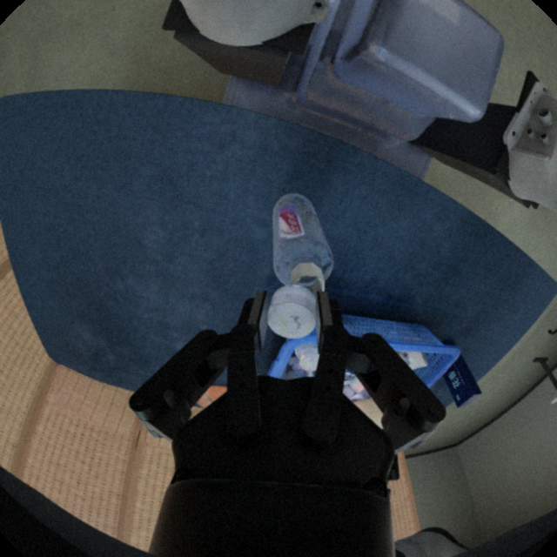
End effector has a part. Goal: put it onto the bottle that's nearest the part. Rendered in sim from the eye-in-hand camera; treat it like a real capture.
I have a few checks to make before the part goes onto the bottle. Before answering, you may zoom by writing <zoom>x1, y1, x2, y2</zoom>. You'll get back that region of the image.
<zoom>230, 250, 340, 360</zoom>
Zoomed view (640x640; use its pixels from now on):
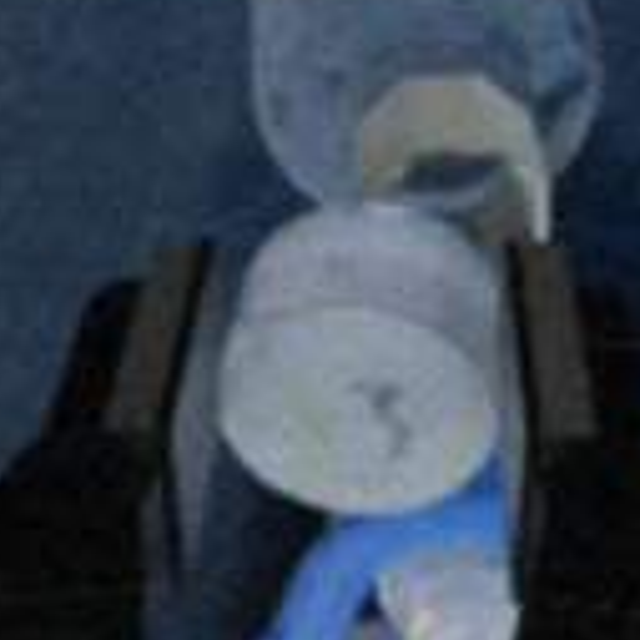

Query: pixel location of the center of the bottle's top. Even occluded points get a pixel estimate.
(454, 225)

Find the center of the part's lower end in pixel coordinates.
(374, 307)

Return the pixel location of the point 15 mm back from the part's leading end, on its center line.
(361, 383)

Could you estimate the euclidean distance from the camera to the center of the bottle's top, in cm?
20.5 cm

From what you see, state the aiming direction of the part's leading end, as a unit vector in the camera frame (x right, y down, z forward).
[0.15, -0.52, 0.84]

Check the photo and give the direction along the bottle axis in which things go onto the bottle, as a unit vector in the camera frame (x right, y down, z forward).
[-0.03, -0.59, 0.81]

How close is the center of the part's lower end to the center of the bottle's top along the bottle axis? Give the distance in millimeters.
17.4 mm

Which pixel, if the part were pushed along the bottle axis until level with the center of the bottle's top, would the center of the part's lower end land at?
(363, 222)

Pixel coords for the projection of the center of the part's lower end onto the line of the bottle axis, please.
(471, 310)

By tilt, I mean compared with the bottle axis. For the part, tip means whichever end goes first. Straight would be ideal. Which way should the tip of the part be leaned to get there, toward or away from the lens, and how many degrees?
Toward the lens, 5.7°

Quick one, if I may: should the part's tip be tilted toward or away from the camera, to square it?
Toward

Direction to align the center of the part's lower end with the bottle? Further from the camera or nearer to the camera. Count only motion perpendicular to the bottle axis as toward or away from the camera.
further

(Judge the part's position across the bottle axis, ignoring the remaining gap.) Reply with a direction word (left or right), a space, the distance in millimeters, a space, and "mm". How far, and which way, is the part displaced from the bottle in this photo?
left 12.1 mm

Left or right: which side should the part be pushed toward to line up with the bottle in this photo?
right

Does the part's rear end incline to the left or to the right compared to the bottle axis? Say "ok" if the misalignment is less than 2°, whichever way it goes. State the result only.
left

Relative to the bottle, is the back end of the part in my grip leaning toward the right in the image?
No
